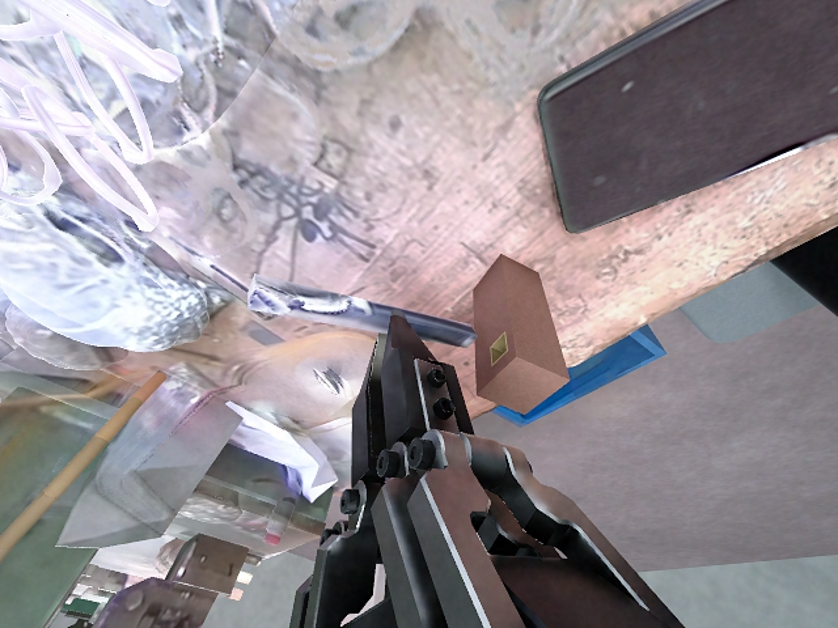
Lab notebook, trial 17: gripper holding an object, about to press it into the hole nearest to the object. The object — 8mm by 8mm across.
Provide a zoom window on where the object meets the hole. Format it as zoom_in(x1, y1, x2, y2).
zoom_in(390, 250, 530, 390)
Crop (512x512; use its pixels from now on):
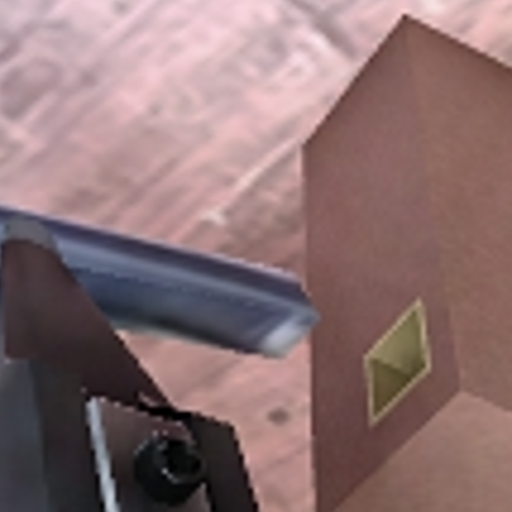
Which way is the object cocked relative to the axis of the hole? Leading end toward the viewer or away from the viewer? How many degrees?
23 deg away
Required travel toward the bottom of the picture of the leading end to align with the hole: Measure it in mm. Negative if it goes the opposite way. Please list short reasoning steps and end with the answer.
Leading end at (288, 316), hole at (396, 361)
Gap along the axis ≈ 16.2 mm
Pushed straight in, it lands at (395, 363)
Its miss has a component of 1.7 px toward the bottom of the picture
Scale that way ≈ 7.63 px/mm
Offset = 1.7 / 7.63 = 0.2 mm
So: -0.2
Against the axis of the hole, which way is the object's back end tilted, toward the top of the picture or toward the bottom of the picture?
Down
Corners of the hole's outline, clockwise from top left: (417, 305), (425, 367), (374, 418), (369, 356)
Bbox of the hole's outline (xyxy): [369, 305, 425, 418]
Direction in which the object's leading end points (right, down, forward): [0.79, 0.18, 0.58]
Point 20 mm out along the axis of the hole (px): (263, 303)
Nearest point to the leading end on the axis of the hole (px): (289, 314)
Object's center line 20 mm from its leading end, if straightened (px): (150, 255)
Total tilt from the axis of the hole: 25 deg
